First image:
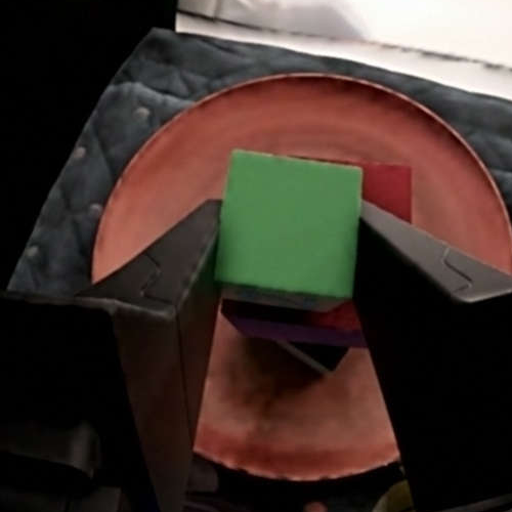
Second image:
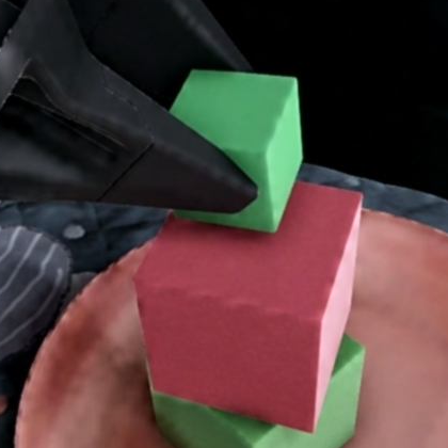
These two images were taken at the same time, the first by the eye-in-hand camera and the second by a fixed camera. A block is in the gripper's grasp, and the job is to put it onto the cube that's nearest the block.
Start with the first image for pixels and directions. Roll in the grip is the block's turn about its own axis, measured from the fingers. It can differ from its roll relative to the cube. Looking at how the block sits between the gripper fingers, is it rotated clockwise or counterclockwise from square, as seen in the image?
Clockwise
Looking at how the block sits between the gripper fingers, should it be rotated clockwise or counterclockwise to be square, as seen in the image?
Counterclockwise
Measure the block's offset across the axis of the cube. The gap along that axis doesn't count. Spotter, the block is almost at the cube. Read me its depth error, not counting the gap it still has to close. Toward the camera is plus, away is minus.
+6.0 mm
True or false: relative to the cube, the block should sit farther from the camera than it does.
True
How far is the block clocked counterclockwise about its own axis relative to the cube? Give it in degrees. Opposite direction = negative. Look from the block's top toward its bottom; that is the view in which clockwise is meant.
0.2
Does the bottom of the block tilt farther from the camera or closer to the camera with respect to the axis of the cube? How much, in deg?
Farther, 3.5 degrees
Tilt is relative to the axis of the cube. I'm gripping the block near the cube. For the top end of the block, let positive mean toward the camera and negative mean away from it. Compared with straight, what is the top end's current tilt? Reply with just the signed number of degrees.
3.5
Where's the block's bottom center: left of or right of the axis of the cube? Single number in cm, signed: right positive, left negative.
-1.18
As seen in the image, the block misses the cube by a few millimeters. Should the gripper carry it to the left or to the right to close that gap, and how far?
To the right, 11.8 mm
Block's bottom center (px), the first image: [279, 252]
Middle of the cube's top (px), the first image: [323, 237]
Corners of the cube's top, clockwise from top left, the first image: [248, 150], [413, 164], [407, 334], [218, 314]
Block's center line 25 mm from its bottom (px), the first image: [288, 226]
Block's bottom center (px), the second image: [239, 187]
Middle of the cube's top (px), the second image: [252, 232]
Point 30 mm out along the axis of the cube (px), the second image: [250, 141]
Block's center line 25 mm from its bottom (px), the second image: [228, 118]
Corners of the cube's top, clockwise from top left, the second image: [197, 162], [363, 191], [322, 321], [130, 277]
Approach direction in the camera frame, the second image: [0.06, 0.73, 0.68]
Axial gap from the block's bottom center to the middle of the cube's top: 0.51 cm
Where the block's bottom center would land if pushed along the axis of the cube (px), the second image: [240, 201]
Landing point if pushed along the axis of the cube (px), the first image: [280, 257]
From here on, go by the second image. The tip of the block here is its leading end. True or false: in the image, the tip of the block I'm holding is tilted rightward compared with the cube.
True
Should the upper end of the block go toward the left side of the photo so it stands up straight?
No
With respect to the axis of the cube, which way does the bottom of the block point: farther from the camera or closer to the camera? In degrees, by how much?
Farther, 5.9 degrees
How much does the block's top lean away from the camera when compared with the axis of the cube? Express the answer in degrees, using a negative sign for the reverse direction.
-5.9
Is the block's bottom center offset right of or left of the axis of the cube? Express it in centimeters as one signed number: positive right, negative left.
-0.32
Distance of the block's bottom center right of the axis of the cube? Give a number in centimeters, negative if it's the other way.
-0.32
